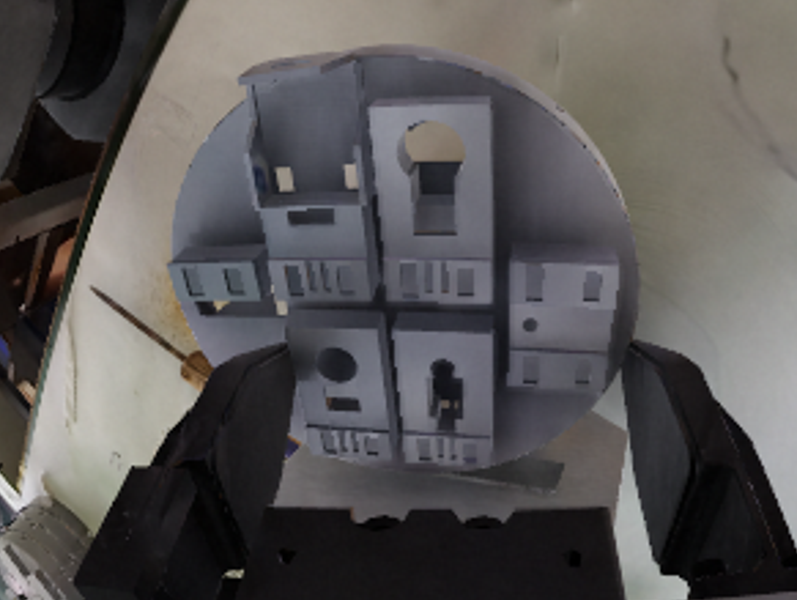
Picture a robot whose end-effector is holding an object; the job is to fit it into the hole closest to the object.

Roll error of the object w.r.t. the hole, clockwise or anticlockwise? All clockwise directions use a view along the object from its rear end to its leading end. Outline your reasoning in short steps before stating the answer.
Across its leading end, its midline runs from [370, 454] to [457, 460]
Matched to the hole, that would run from [372, 448] to [455, 467]
So it's rolled about 11° anticlockwise
Answer: anticlockwise
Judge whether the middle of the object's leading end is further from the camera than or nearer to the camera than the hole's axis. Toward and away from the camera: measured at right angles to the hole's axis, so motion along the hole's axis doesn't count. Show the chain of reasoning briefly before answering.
Leading end at [413, 457], hole at [450, 461]
Gap along the axis ≈ 4.2 mm
Pushed straight in, it lands at [414, 469]
Its miss has a component of 4.7 px nearer to the camera
Scale that way ≈ 2.1 px/mm
Offset = 4.7 / 2.1 = 2.2 mm
Answer: nearer
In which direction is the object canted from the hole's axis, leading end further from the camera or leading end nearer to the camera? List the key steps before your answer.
If it were straight, the object would be seen about 55° from end-on
It's seen about 45° from end-on
Its rear end leans 55 - 45 = 10° nearer to the camera, so its leading end points further from the camera
Answer: further
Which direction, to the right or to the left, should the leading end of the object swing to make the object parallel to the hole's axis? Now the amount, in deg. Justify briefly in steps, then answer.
Leading end at [413, 457]
50 mm back along its center line: [397, 300]
If it were straight, that would be at [395, 285]
The difference has a component of 2.5 px to the right
At about 4.31 px/mm, that's 2.5 / 4.31 = 0.6 mm
Its rear end leans asin(0.6 / 50) = 1° that way, so its leading end points to the left
Answer: 1 degree right
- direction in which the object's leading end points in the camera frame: [0.07, 0.79, 0.62]
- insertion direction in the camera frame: [0.09, 0.88, 0.48]
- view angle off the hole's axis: 54 degrees
